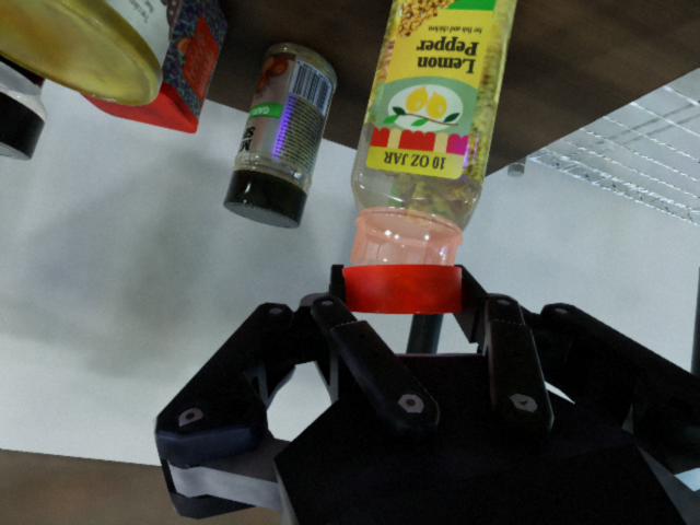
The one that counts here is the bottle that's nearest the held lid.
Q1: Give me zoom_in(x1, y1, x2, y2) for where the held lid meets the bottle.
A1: zoom_in(320, 150, 530, 360)
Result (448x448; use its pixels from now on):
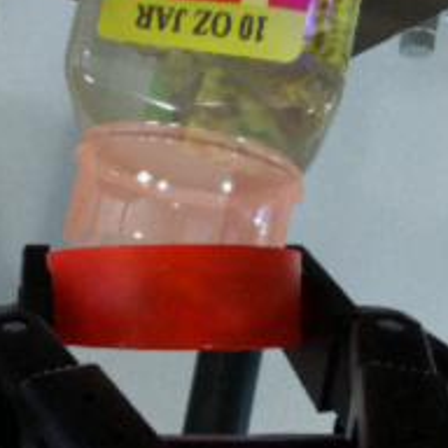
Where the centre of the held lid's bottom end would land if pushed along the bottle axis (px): (185, 180)
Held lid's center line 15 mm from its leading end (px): (170, 321)
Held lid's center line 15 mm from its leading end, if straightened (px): (156, 320)
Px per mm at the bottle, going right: 4.5
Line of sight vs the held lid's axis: 86°
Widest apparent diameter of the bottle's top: 235 px
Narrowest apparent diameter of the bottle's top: 58 px
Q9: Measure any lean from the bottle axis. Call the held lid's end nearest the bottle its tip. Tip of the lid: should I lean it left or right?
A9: Right.
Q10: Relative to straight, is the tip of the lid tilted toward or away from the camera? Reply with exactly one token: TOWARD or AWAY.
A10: TOWARD
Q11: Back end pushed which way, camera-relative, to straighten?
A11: Toward the camera.
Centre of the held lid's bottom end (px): (169, 254)
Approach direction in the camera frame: [0.22, -0.97, 0.13]
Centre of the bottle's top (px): (184, 180)
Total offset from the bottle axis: 0.7 mm
